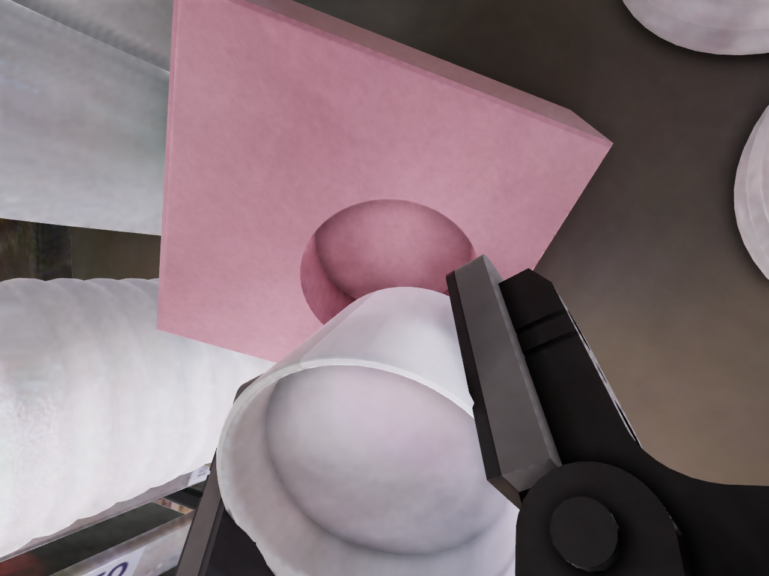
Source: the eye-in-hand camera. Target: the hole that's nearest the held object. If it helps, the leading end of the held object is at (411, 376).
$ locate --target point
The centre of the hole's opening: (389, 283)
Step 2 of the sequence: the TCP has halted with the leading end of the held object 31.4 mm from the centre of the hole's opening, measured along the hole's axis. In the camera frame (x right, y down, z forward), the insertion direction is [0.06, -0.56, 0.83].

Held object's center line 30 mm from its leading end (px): (373, 478)
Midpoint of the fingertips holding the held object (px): (381, 373)
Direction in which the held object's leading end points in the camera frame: [0.24, -0.30, 0.92]
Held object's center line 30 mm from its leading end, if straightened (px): (409, 520)
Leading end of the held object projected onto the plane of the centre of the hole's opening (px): (411, 290)

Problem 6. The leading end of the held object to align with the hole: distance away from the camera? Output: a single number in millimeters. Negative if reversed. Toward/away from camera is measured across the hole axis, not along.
-1.9

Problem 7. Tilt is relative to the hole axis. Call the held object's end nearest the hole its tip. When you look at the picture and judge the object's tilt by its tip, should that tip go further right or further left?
The tip should go further left.

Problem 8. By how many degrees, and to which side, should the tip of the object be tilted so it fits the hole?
11° to the left

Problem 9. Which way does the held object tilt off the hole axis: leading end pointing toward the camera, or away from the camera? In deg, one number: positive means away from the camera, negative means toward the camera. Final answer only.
16

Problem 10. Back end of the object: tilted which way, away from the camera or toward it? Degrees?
Toward the camera, 16°
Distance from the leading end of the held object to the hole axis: 6.3 mm
